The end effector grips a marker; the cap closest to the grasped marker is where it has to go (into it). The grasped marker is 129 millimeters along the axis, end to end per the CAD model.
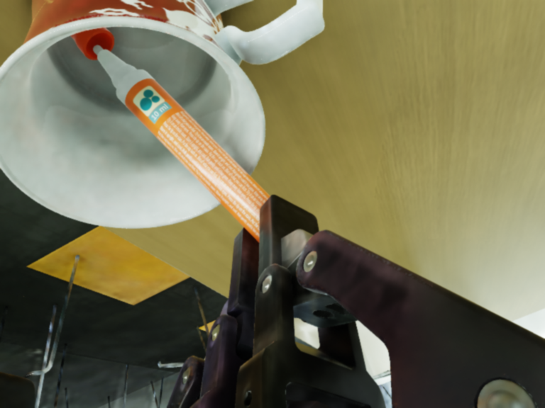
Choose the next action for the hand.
Tilt the marker's rear end 2.0 degrees further from the camera, pivoting on its leading end. Shift the marker 3 mm further from the camera. Then push it straight in.
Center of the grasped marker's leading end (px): (95, 47)
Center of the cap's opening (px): (99, 45)
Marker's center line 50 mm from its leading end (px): (172, 125)
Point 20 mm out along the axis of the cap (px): (129, 76)
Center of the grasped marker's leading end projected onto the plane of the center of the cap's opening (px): (93, 45)
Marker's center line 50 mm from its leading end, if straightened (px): (174, 127)
